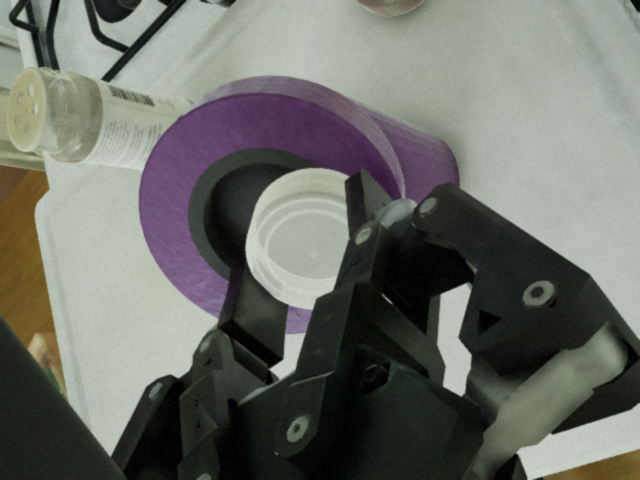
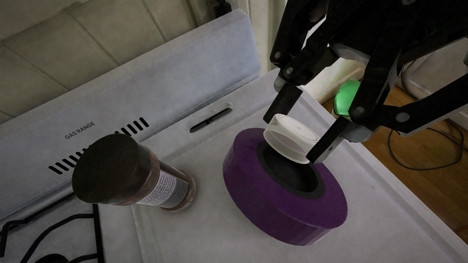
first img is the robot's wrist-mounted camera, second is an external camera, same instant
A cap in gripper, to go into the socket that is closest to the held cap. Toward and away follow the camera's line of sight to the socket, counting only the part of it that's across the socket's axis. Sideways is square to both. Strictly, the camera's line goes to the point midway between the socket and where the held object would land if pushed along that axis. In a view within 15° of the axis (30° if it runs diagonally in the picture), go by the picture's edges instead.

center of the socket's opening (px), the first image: x=269, y=226
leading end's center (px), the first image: x=316, y=227
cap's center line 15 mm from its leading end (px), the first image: x=314, y=250
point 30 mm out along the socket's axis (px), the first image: x=250, y=270
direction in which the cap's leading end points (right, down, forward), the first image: [0.05, -0.50, 0.86]
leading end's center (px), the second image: x=286, y=145
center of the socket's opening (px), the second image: x=290, y=165
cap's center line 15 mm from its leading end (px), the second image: x=296, y=131
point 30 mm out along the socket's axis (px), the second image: x=314, y=136
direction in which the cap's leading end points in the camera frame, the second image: [-0.43, 0.80, 0.43]
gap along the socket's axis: 5.5 mm
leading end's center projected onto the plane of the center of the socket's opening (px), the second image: x=282, y=150
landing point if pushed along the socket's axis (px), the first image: x=318, y=220

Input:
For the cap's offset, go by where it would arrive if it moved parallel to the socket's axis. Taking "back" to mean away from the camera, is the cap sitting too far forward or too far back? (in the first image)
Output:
too far forward

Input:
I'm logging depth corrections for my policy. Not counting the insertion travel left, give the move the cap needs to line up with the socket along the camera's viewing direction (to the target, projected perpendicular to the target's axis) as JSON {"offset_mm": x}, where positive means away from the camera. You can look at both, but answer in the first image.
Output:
{"offset_mm": 8.9}

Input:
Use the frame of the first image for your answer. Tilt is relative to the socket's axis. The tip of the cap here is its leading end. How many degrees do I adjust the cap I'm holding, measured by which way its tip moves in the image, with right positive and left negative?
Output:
4°

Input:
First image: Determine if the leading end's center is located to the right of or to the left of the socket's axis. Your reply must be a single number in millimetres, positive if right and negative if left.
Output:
15.8

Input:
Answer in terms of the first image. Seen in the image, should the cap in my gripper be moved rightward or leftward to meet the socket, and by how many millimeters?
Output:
Leftward, 15.8 mm
